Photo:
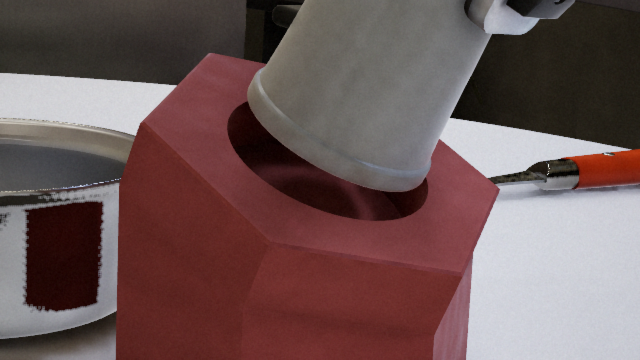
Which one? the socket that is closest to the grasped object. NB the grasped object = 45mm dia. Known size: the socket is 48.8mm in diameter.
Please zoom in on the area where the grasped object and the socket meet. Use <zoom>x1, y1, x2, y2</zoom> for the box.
<zoom>200, 0, 550, 350</zoom>
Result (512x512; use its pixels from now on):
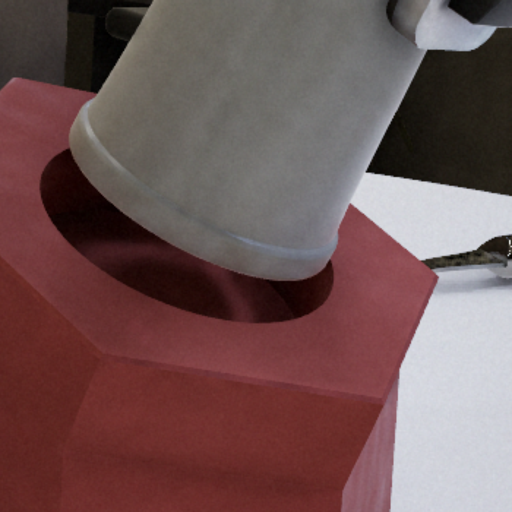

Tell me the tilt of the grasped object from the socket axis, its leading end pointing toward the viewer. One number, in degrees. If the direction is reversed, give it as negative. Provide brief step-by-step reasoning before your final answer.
If it were straight, the grasped object would be seen about 62° from end-on
It's seen about 70° from end-on
Its tail end leans 70 - 62 = 8° away from the viewer, so its leading end points toward the viewer
Answer: 8

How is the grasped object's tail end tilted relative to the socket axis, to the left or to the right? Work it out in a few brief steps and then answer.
Leading end at (195, 201)
30 mm back along its center line: (284, 37)
If it were straight, that would be at (263, 37)
The difference has a component of 19.5 px to the right
At about 6.65 px/mm, that's 19.5 / 6.65 = 2.9 mm
Its tail end leans asin(2.9 / 30) = 6° that way, so its leading end points to the left
Answer: right

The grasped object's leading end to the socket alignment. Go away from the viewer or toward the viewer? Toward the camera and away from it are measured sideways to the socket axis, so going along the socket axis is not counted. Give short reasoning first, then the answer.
Leading end at (195, 201), socket at (188, 228)
Gap along the axis ≈ 4.3 mm
Pushed straight in, it lands at (186, 223)
Its miss has a component of 3.1 px away from the viewer
Scale that way ≈ 3.03 px/mm
Offset = 3.1 / 3.03 = 1.0 mm
Answer: toward
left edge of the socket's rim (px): (44, 168)
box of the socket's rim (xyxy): [40, 140, 333, 323]
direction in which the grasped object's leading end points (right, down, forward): [-0.44, 0.81, 0.37]
